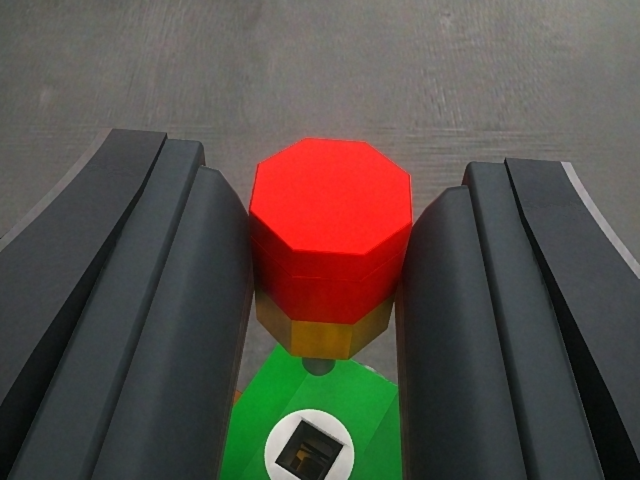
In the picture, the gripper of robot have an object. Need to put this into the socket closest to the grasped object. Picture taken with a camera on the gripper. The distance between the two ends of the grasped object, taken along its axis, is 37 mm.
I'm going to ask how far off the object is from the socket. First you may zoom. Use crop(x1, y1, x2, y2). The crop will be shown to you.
crop(140, 160, 460, 480)
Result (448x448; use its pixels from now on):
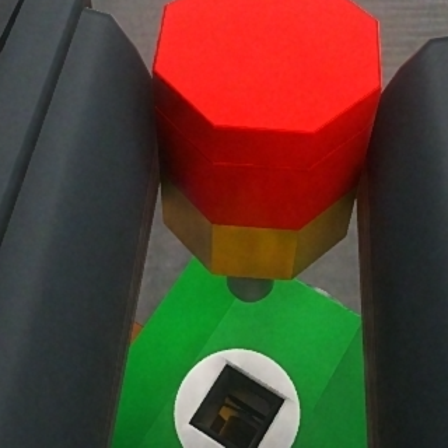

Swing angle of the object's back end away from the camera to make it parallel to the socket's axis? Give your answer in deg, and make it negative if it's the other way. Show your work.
If it were straight, the object would be seen about 23° from end-on
It's seen about 28° from end-on
Its back end leans 28 - 23 = 5° away from the camera, so its lower end points toward the camera
=> -5

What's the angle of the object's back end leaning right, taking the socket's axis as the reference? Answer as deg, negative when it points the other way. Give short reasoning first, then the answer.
Lower end at (249, 288)
30 mm back along its center line: (264, 105)
If it were straight, that would be at (257, 132)
The difference has a component of 5.5 px right
At about 12.99 px/mm, that's 5.5 / 12.99 = 0.4 mm
Its back end leans asin(0.4 / 30) = 1° that way, so its lower end points left
=> 1

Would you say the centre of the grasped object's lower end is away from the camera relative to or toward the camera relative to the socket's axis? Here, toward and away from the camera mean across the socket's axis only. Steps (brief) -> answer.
Lower end at (249, 288), socket at (237, 410)
Gap along the axis ≈ 5.8 mm
Pushed straight in, it lands at (248, 309)
Its miss has a component of 101.6 px away from the camera
Scale that way ≈ 9.22 px/mm
Offset = 101.6 / 9.22 = 11.0 mm
=> away

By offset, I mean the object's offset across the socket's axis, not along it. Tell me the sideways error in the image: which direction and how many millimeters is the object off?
Right, 0.7 mm

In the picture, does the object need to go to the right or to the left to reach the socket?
It needs to go to the left.

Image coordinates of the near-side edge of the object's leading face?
(248, 308)

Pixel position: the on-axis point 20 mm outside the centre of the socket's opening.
(239, 344)

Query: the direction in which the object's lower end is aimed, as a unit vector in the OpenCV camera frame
[-0.04, 0.64, 0.77]

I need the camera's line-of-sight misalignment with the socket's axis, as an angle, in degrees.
15

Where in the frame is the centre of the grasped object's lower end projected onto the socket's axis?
(238, 394)

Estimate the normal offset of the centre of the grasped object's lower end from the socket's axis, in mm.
11.0
